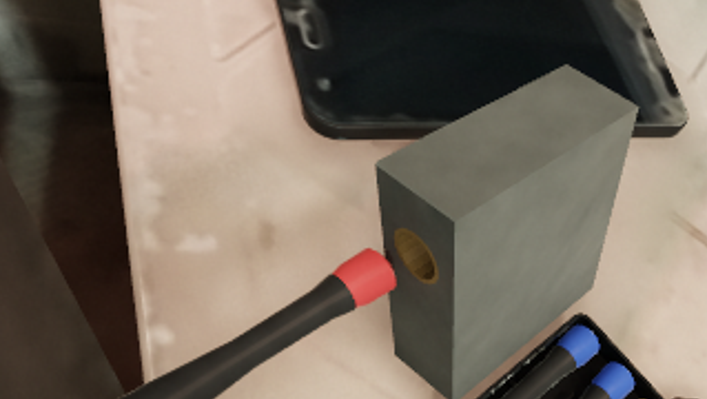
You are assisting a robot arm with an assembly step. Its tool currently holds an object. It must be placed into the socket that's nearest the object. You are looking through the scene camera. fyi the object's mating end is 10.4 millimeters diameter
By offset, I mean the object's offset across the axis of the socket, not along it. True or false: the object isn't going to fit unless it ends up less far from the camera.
True
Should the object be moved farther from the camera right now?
No
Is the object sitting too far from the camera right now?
Yes
